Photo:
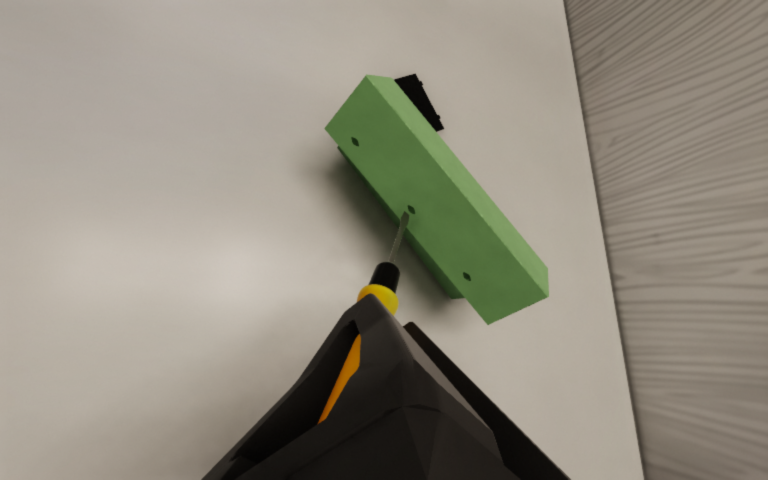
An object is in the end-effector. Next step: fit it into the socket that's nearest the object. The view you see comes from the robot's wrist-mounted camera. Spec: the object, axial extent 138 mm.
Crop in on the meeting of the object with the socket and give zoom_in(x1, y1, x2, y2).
zoom_in(350, 160, 450, 260)
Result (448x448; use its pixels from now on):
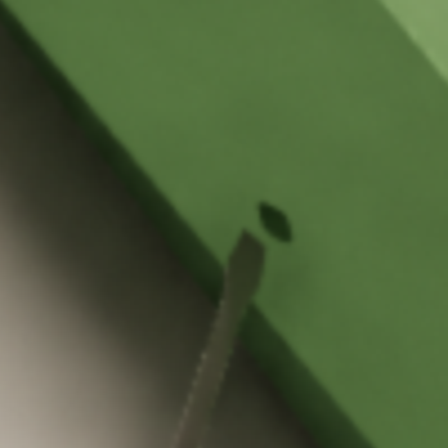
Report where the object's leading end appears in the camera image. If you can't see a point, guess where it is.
(255, 239)
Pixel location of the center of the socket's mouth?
(275, 222)
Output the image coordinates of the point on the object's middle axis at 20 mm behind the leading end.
(224, 331)
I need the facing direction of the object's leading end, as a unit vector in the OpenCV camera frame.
[0.23, -0.61, 0.76]
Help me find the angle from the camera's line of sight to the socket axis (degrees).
25.9
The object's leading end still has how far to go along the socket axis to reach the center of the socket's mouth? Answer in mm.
7 mm
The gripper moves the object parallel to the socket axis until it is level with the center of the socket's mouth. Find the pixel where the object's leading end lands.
(272, 223)
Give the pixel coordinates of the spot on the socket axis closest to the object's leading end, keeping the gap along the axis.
(258, 237)
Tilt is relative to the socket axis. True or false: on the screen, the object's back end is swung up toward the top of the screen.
False
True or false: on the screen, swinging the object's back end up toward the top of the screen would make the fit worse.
False
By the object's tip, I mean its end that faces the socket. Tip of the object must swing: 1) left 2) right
2
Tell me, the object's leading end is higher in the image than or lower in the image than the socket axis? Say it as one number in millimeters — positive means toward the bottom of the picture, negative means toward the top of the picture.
0
